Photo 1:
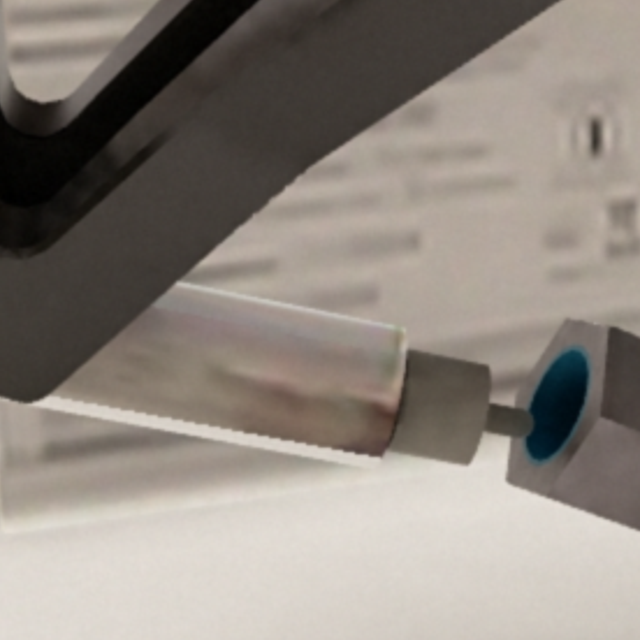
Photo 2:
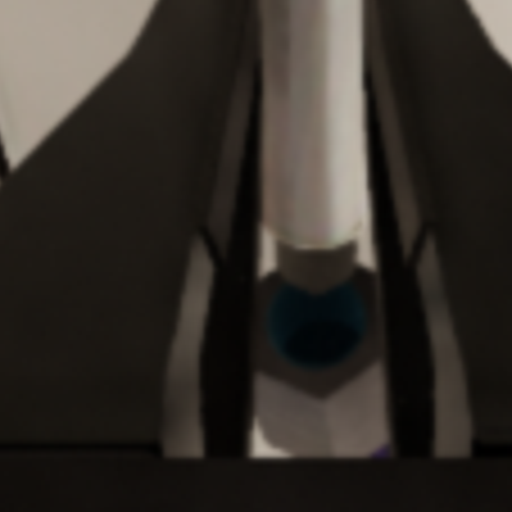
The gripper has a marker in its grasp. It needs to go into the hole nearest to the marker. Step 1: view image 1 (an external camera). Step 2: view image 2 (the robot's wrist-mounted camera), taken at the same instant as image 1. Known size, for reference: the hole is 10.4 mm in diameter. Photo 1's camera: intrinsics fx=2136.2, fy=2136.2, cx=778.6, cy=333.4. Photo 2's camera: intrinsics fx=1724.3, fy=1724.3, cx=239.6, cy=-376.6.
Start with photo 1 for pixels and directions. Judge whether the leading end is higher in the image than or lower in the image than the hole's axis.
lower

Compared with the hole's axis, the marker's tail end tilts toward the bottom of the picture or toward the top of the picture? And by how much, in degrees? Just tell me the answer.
down, 9°

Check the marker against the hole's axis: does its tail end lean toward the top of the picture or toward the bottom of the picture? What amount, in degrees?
down, 9°

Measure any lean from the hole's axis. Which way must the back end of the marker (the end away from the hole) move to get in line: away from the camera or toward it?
Toward it

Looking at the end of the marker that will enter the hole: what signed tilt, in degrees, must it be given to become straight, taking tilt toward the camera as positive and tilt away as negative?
-11°

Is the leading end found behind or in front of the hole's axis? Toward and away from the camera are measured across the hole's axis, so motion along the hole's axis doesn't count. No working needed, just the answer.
behind
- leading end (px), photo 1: (533, 426)
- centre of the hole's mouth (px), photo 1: (556, 405)
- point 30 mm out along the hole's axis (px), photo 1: (249, 286)
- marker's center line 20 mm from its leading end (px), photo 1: (313, 383)
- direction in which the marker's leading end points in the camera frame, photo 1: [0.92, 0.20, 0.33]
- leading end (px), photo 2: (316, 291)
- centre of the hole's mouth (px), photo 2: (316, 319)
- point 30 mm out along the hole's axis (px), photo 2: (289, 174)
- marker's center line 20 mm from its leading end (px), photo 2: (314, 159)
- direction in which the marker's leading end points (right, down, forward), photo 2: [0.04, 0.89, 0.45]
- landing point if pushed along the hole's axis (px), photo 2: (317, 293)
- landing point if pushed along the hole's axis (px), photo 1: (538, 428)

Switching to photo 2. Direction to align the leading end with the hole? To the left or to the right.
left
